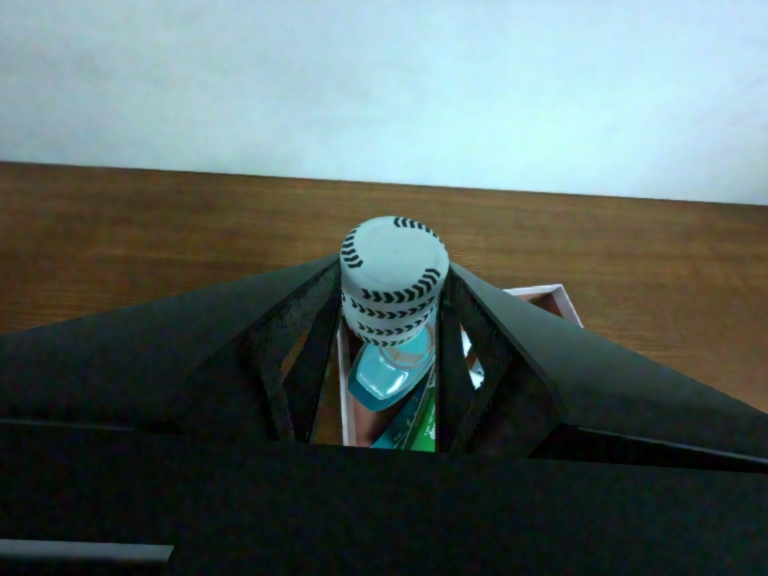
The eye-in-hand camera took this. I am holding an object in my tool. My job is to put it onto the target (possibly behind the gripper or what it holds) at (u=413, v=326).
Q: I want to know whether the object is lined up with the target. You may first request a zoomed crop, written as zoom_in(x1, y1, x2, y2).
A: zoom_in(270, 200, 480, 410)
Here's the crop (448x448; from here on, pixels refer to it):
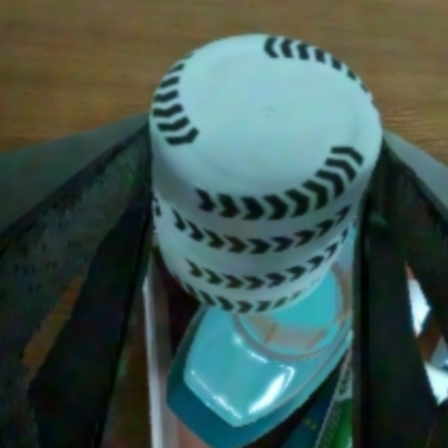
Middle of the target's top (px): [305, 269]
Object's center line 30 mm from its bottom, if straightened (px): [258, 155]
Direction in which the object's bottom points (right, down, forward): [-0.07, 0.54, 0.84]
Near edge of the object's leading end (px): [216, 311]
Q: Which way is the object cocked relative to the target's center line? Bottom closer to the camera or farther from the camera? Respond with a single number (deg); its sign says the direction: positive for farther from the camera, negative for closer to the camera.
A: -9
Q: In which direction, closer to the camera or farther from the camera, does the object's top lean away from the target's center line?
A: Farther
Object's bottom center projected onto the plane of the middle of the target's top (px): [244, 249]
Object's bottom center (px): [247, 231]
